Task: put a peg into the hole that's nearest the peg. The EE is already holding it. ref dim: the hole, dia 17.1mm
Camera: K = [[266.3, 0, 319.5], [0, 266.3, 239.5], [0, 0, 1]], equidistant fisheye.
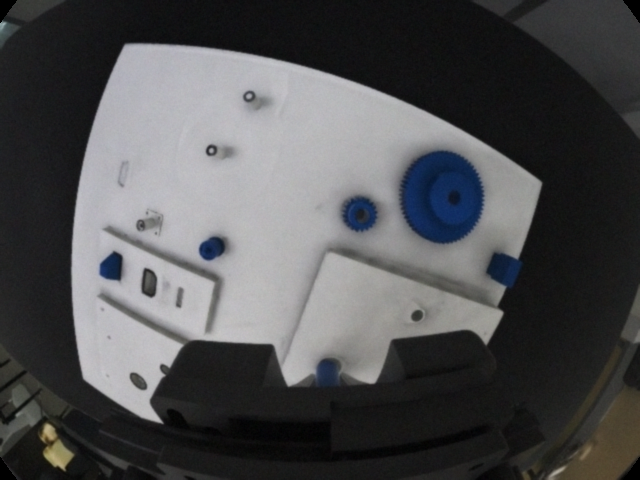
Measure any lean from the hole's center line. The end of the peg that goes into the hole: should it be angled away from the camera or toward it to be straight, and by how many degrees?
Toward the camera, 13.8°

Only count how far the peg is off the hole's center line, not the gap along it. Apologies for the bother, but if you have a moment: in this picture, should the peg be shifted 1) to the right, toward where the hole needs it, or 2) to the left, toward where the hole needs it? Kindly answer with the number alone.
1

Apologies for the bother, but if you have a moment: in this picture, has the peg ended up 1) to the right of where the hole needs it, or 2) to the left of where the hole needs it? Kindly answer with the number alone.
2

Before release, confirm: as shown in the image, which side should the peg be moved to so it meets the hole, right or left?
Right
